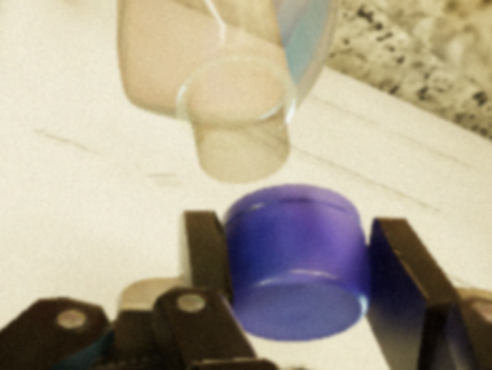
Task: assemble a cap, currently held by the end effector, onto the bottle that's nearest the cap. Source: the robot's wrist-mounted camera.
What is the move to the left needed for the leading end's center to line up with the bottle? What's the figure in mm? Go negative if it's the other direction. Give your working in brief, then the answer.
Leading end at [288, 223], bottle at [243, 153]
Gap along the axis ≈ 30.9 mm
Pushed straight on, it lands at [269, 126]
Its miss has a component of 30.0 px to the right
Scale that way ≈ 4.12 px/mm
Offset = 30.0 / 4.12 = 7.3 mm
Final answer: 7.3
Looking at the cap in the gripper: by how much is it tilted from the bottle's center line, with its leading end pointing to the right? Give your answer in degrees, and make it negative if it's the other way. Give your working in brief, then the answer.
Leading end at [288, 223]
20 mm back along its center line: [295, 306]
If it were straight, that would be at [303, 299]
The difference has a component of 9.0 px to the left
At about 5.09 px/mm, that's 9.0 / 5.09 = 1.8 mm
Its tail end leans asin(1.8 / 20) = 5° that way, so its leading end points to the right
Final answer: 5
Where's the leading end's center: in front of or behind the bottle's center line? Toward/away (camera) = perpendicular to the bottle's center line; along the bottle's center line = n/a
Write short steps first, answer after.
Leading end at [288, 223], bottle at [243, 153]
Gap along the axis ≈ 30.9 mm
Pushed straight on, it lands at [269, 126]
Its miss has a component of 21.5 px toward the viewer
Scale that way ≈ 2.94 px/mm
Offset = 21.5 / 2.94 = 7.3 mm
Final answer: In front
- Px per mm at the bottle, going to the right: 4.0
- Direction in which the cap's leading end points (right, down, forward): [0.04, -0.80, 0.60]
